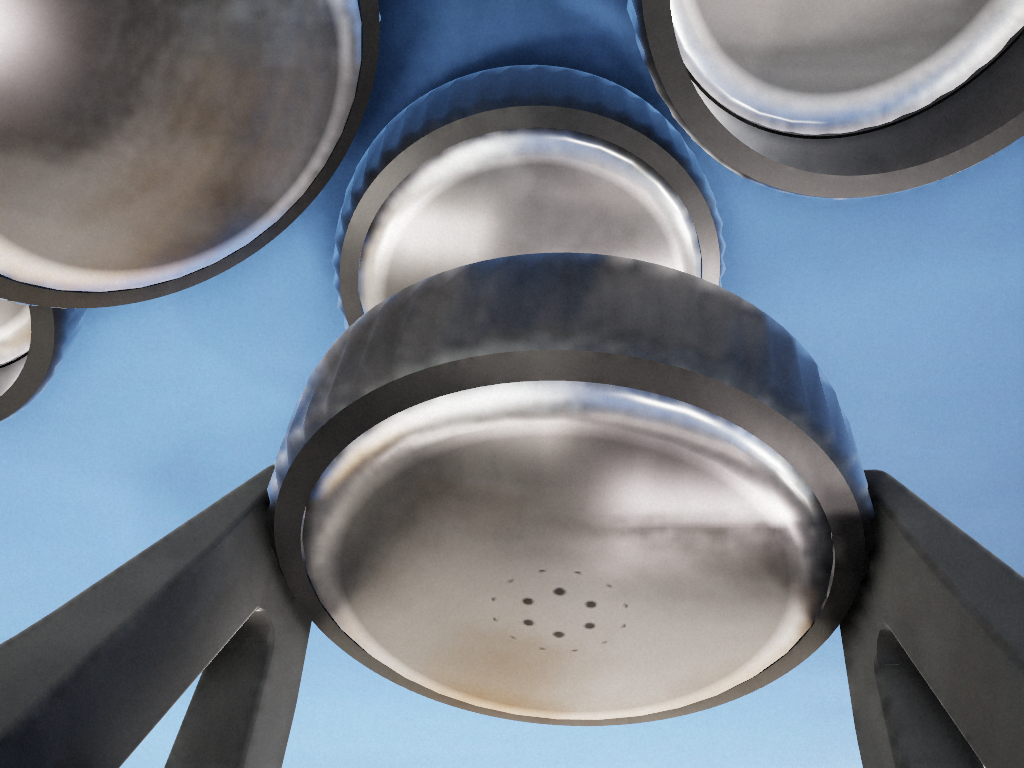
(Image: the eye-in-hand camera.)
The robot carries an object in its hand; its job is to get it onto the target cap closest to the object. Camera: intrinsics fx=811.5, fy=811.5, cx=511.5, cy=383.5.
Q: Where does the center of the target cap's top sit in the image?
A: [531, 307]
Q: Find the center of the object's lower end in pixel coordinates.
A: [564, 482]
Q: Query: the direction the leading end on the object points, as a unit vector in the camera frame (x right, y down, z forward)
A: [0.08, -0.63, 0.77]
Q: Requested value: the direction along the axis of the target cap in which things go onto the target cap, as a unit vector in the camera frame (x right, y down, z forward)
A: [-0.03, -0.62, 0.78]
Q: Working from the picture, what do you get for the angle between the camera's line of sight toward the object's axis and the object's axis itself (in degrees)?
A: 46°
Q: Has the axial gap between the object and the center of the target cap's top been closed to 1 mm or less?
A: no
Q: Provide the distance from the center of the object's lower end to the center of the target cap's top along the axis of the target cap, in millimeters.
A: 35.0 mm
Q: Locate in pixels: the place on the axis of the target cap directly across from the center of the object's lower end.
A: [549, 486]
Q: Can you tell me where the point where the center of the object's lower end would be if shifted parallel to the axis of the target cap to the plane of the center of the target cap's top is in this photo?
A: [543, 304]
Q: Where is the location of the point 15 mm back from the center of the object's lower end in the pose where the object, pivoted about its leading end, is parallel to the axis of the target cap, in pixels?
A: [578, 599]
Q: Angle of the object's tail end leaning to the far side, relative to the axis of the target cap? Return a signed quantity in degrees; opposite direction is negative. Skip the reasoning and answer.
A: 0
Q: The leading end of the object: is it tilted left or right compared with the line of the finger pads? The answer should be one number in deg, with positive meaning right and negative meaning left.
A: -1
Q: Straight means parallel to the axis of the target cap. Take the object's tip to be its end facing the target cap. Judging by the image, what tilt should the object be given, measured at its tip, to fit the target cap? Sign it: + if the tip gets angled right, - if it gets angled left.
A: -6°
